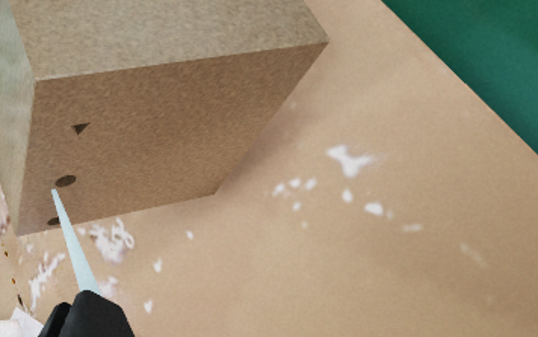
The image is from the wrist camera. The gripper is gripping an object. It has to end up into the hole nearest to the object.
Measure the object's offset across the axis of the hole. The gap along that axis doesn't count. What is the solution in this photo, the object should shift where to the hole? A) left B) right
B
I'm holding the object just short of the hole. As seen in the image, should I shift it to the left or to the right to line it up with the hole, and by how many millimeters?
To the right, 4 mm
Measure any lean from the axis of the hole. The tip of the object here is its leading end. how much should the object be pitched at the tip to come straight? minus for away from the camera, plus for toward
-5.2°
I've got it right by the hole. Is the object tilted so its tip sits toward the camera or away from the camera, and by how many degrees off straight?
Tip toward the camera, 5.2°
